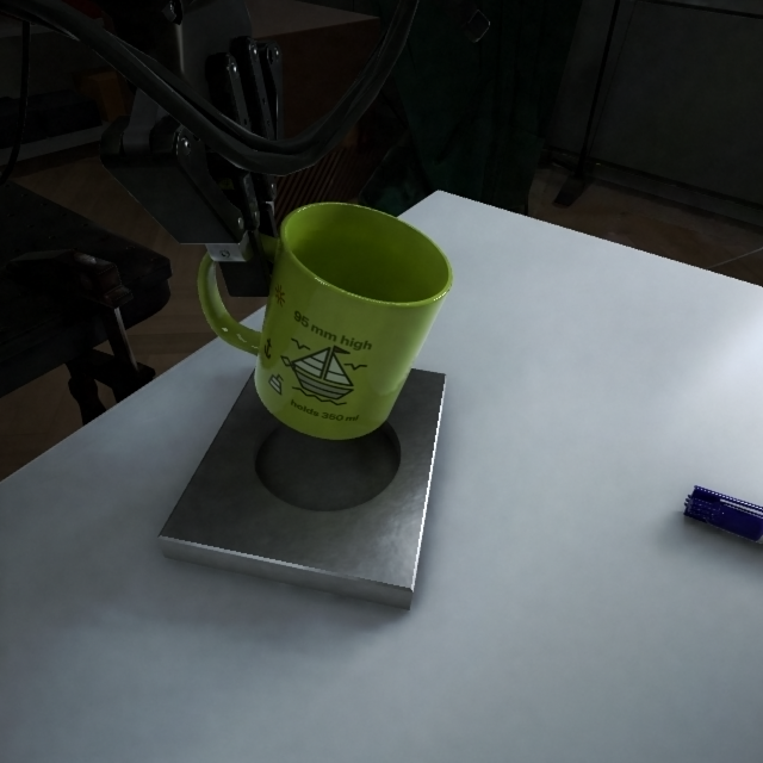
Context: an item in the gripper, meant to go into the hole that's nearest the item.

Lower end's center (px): (325, 384)
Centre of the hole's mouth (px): (327, 449)
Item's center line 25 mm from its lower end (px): (335, 354)
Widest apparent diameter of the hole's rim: 148 px
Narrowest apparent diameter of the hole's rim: 112 px
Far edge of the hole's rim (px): (327, 398)
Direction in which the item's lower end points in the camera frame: [-0.29, 0.69, 0.67]
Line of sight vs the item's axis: 46 deg
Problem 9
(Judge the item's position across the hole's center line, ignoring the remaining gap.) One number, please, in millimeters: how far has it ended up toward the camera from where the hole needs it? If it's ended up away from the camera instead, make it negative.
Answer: -29.5 mm
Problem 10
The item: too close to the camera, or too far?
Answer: Too far
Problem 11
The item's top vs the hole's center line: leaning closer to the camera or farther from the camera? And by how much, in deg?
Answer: 3 deg closer
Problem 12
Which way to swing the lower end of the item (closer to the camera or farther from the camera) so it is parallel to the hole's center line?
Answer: Closer
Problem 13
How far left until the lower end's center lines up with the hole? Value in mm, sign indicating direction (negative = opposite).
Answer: -0.7
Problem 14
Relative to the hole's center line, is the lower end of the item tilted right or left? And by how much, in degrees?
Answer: 13 deg left
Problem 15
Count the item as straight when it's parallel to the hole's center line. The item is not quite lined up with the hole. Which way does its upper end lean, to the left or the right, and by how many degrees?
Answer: To the right, 13°
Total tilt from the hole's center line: 14 deg
